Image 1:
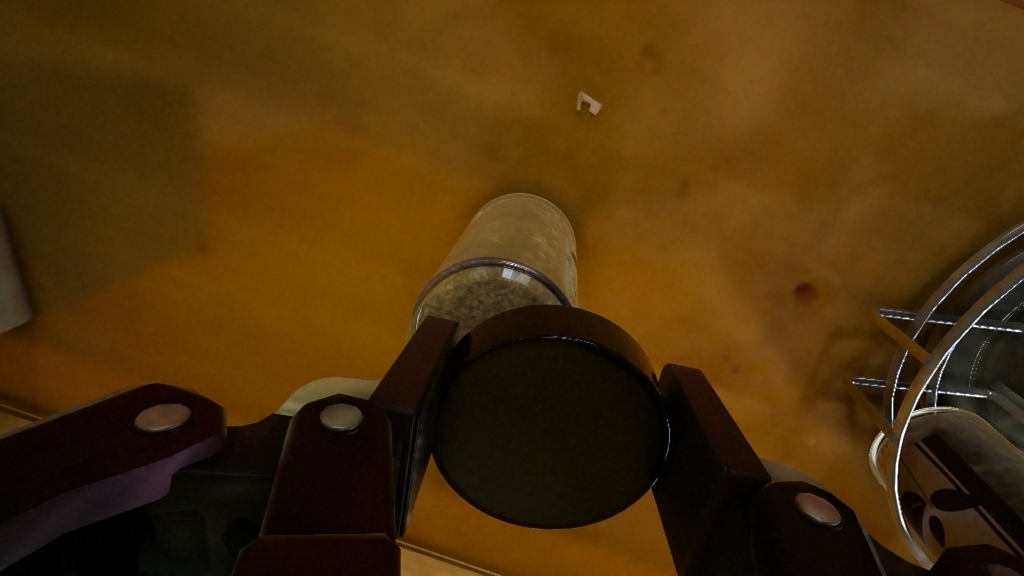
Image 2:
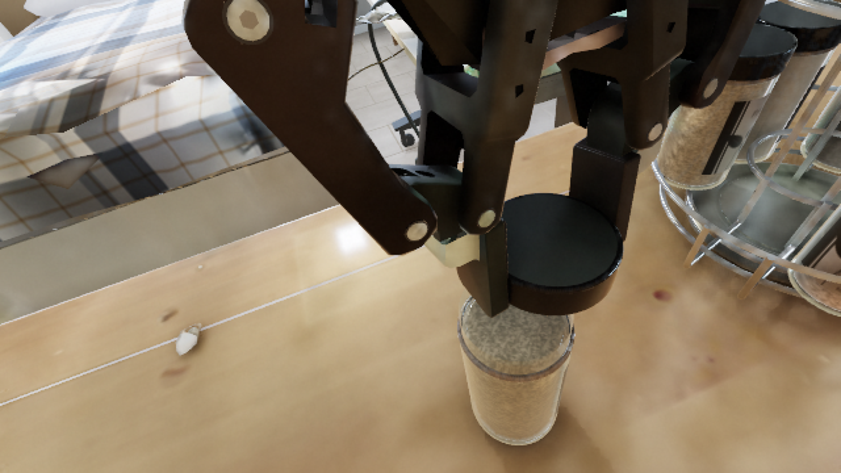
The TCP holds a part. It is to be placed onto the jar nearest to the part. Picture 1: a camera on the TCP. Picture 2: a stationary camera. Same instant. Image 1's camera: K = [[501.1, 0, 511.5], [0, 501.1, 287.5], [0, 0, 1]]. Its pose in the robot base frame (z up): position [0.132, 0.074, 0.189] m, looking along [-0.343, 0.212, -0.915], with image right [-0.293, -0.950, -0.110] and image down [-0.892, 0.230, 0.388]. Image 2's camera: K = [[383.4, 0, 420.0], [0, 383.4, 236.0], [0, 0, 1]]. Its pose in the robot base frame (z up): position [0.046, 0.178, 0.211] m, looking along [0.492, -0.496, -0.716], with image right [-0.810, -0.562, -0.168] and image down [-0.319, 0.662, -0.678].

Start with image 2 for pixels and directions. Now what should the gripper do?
Tilt the part's tail end 2.1° to the left, pivoting on its leading end. Move the part 9.2 mm to the left and 11.5 mm toward the viewer. Then guide it straight on.
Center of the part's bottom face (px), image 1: (547, 402)
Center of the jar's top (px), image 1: (486, 361)
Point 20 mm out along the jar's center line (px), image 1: (470, 415)
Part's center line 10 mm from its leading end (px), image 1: (547, 434)
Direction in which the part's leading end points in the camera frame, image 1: [0.06, -0.40, 0.91]
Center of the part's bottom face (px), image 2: (544, 260)
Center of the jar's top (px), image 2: (514, 308)
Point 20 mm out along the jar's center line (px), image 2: (514, 274)
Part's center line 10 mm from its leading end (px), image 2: (547, 240)
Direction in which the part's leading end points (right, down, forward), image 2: [0.12, 0.70, 0.71]
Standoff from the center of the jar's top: 14.0 mm
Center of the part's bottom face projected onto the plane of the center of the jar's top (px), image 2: (541, 284)
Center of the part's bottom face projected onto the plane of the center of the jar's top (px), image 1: (550, 365)
